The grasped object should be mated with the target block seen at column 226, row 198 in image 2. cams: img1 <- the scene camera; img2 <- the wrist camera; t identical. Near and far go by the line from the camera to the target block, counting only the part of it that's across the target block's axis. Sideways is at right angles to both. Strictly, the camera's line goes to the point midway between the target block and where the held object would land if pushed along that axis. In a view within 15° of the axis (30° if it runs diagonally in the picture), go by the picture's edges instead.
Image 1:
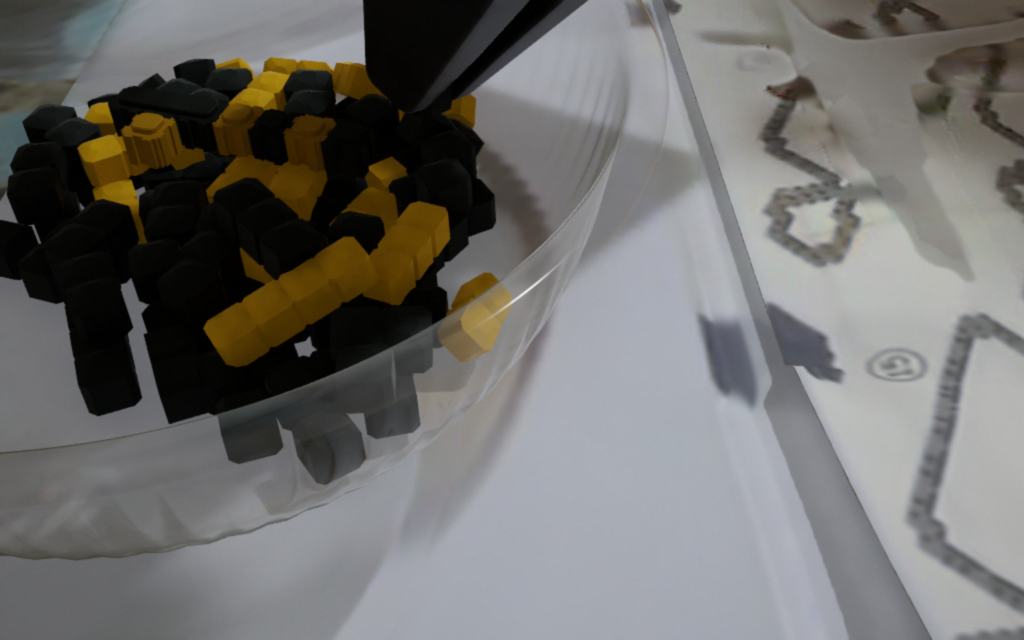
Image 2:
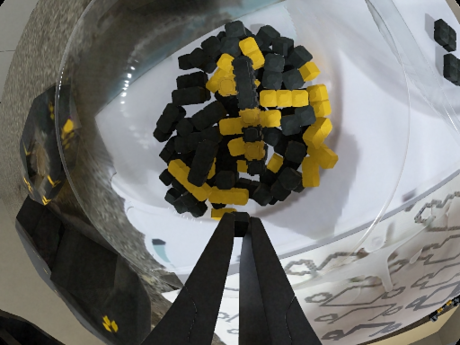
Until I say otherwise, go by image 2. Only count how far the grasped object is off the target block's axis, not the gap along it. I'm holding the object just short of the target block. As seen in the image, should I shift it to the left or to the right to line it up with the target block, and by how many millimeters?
To the left, 9.5 mm

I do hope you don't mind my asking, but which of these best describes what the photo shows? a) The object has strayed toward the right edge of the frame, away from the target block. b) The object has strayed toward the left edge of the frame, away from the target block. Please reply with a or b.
a

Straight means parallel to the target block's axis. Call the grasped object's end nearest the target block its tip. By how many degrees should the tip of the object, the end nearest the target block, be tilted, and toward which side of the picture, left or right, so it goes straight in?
14.9° to the right

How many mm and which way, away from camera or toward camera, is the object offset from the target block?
5.3 mm toward the camera.
